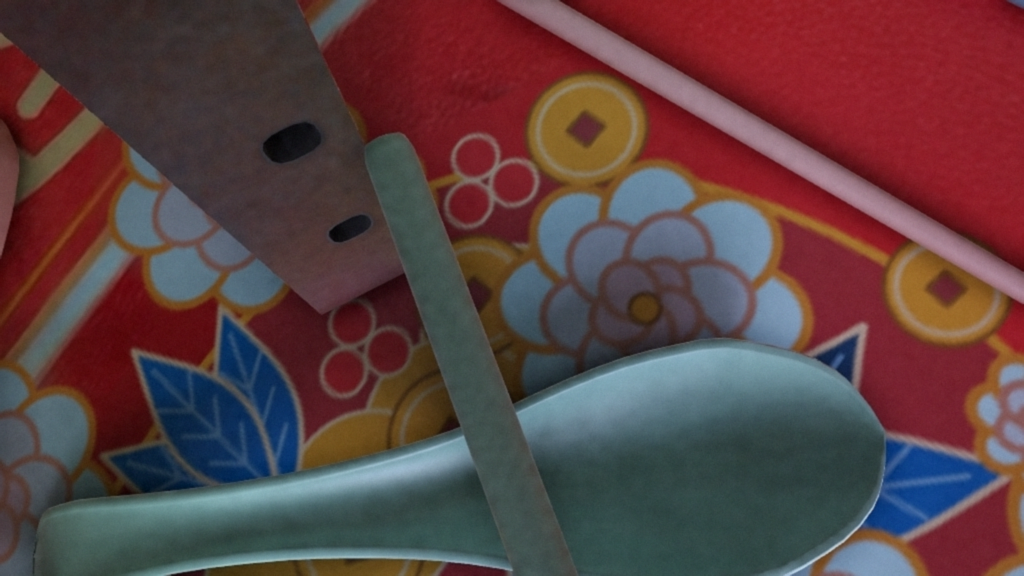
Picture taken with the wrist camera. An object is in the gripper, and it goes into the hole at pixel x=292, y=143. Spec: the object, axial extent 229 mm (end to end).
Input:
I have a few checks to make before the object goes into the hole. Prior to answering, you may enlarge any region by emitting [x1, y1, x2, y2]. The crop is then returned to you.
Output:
[200, 80, 500, 380]
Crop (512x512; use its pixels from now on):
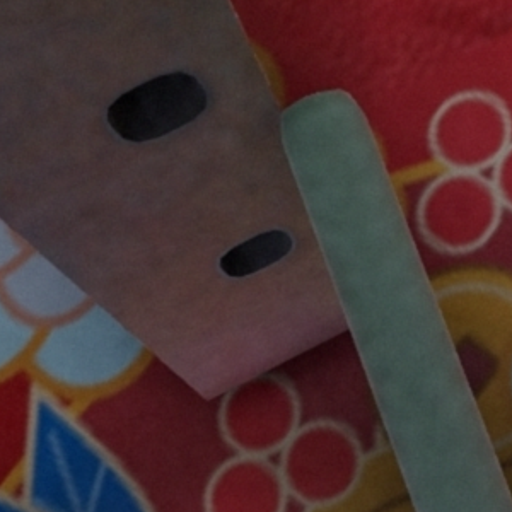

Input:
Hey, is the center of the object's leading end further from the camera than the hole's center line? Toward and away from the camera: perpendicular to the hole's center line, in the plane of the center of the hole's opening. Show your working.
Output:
Leading end at (314, 102), hole at (158, 108)
Gap along the axis ≈ 3.9 mm
Pushed straight in, it lands at (291, 59)
Its miss has a component of 12.8 px further from the camera
Scale that way ≈ 8.18 px/mm
Offset = 12.8 / 8.18 = 1.6 mm
So: yes

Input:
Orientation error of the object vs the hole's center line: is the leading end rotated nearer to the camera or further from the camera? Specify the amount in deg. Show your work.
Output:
If it were straight, the object would be seen about 60° from end-on
It's seen about 62° from end-on
Its tail end leans 62 - 60 = 2° further from the camera, so its leading end points nearer to the camera
So: nearer, 2°

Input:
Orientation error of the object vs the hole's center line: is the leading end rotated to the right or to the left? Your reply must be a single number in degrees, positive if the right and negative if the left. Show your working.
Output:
Leading end at (314, 102)
20 mm back along its center line: (411, 361)
If it were straight, that would be at (444, 343)
The difference has a component of 37.1 px to the left
At about 15.29 px/mm, that's 37.1 / 15.29 = 2.4 mm
Its tail end leans asin(2.4 / 20) = 7° that way, so its leading end points to the right
So: 7

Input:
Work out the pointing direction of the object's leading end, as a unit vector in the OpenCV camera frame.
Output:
[-0.36, -0.90, 0.24]

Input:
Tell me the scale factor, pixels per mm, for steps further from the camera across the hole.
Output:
8.5

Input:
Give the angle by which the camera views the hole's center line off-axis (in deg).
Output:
57°
